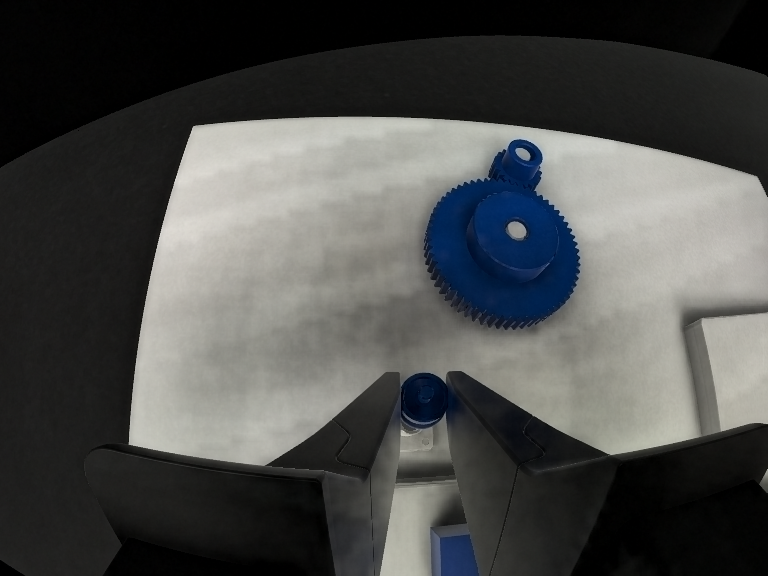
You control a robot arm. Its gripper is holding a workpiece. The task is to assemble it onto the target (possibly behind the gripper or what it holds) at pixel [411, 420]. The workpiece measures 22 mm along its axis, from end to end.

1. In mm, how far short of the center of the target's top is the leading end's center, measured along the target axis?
Hard to tell from nearly end-on: about 0 to 7 mm. A look from the side would settle it.
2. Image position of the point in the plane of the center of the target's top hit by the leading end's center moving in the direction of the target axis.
(419, 406)
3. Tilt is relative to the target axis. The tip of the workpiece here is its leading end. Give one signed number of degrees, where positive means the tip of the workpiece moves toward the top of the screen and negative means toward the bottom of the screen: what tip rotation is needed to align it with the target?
2
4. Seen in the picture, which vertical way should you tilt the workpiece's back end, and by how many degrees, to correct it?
Down, 2°
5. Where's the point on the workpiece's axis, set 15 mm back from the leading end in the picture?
(424, 396)
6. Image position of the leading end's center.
(421, 405)
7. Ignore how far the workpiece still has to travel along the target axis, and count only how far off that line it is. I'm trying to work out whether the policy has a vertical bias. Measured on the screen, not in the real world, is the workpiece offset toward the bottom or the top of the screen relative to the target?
Top
